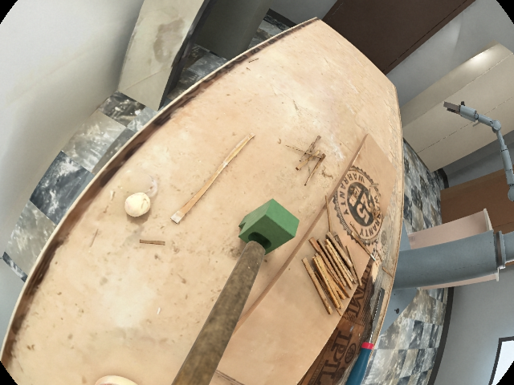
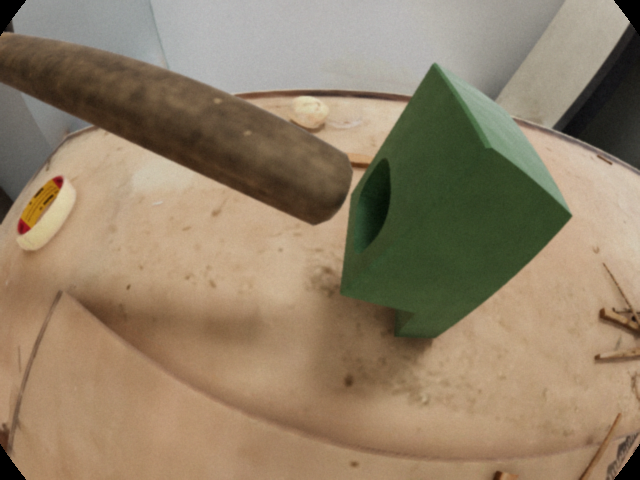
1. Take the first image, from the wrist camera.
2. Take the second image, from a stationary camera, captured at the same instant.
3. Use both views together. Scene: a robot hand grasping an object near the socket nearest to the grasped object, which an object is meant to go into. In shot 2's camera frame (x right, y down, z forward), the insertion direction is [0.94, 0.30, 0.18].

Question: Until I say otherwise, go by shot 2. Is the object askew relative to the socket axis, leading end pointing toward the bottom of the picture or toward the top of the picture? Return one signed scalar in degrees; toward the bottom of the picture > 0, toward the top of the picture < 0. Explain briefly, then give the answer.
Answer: Leading end at (339, 193)
50 mm back along its center line: (188, 120)
If it were straight, that would be at (183, 145)
The difference has a component of 24.6 px toward the top of the picture
At about 3.36 px/mm, that's 24.6 / 3.36 = 7.3 mm
Its tail end leans asin(7.3 / 50) = 8° that way, so its leading end points toward the bottom of the picture
Answer: +8

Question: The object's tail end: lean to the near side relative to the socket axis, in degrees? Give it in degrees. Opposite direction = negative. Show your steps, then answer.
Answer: If it were straight, the object would be seen about 79° from end-on
It's seen about 75° from end-on
Its tail end leans 79 - 75 = 4° to the near side, so its leading end points to the far side
Answer: +4
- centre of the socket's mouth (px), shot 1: (259, 240)
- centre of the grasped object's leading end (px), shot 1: (256, 246)
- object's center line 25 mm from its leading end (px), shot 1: (250, 260)
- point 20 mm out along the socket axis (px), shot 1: (254, 252)
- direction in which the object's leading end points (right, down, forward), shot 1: [0.28, -0.44, 0.86]
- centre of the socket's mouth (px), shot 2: (370, 204)
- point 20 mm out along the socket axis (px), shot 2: (308, 182)
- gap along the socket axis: 10.2 mm
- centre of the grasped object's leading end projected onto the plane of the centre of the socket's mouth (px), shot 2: (370, 204)
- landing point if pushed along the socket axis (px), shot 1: (259, 241)
